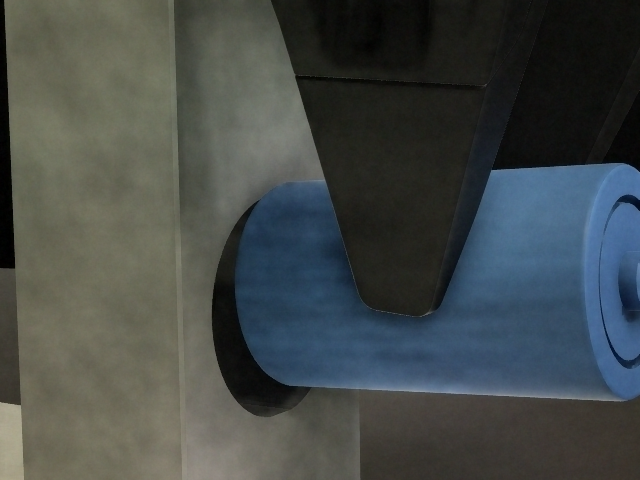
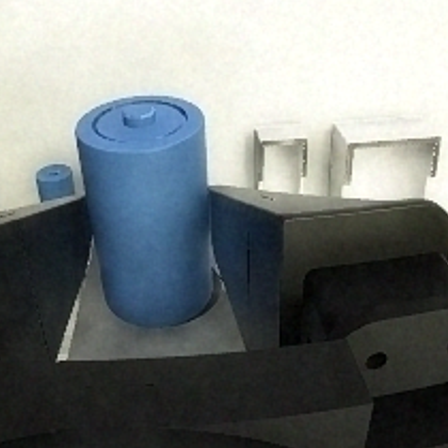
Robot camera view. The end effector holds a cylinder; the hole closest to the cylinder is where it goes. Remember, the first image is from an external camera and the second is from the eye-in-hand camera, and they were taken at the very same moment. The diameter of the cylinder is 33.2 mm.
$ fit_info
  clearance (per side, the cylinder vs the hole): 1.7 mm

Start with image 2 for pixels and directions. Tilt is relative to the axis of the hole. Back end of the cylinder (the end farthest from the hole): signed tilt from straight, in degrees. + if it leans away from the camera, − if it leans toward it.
-4°
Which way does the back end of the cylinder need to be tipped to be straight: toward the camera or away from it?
The back end needs to be tipped away from the camera.
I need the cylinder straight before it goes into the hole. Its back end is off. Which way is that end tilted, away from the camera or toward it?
Toward the camera.
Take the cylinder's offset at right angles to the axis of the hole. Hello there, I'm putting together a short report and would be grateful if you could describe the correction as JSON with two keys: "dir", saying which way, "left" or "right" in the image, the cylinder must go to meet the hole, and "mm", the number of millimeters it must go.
{"dir": "right", "mm": 1.7}
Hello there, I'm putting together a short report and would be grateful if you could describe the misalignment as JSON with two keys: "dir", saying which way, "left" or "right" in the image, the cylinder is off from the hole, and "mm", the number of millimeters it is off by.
{"dir": "left", "mm": 1.7}
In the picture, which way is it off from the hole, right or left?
left
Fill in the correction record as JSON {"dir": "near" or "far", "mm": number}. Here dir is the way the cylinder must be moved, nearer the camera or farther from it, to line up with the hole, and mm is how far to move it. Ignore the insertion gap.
{"dir": "far", "mm": 3.4}
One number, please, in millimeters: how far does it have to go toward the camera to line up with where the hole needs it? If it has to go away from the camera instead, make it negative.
-3.4 mm
